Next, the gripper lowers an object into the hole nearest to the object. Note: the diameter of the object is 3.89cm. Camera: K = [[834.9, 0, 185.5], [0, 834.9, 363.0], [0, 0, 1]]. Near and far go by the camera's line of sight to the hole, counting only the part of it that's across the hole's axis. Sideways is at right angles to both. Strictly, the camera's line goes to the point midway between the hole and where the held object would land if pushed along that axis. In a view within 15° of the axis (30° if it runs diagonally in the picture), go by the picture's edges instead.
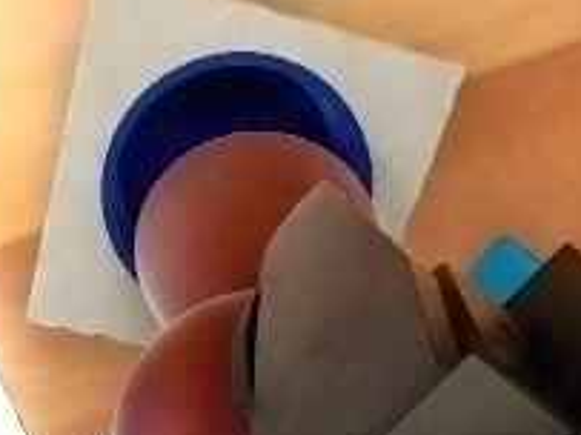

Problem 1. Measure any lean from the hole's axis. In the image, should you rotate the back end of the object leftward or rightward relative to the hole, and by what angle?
Rightward, 7°
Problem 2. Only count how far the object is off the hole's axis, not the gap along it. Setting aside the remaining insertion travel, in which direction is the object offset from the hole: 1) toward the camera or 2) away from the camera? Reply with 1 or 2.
2
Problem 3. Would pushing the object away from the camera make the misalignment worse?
Yes
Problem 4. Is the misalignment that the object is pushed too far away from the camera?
Yes
